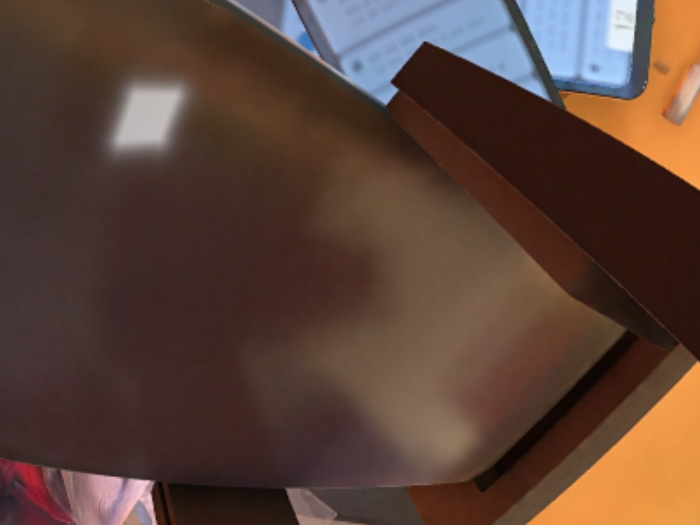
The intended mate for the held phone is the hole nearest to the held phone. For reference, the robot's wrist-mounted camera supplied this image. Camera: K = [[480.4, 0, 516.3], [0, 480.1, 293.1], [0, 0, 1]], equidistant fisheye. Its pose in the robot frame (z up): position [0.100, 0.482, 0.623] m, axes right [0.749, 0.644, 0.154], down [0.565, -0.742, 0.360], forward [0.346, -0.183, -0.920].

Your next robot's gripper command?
It's lined up and straight, so push it straight in.
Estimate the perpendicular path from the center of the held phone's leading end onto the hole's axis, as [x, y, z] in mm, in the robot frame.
[0.0, 0.0, 0.0]
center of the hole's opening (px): [553, 394]
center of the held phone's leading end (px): [549, 393]
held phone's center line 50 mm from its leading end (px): [435, 371]
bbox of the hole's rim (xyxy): [460, 280, 663, 494]
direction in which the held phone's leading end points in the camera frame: [0.52, 0.26, 0.81]
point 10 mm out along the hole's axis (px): [536, 391]
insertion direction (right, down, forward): [0.54, 0.27, 0.80]
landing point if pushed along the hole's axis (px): [553, 394]
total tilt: 1 degree
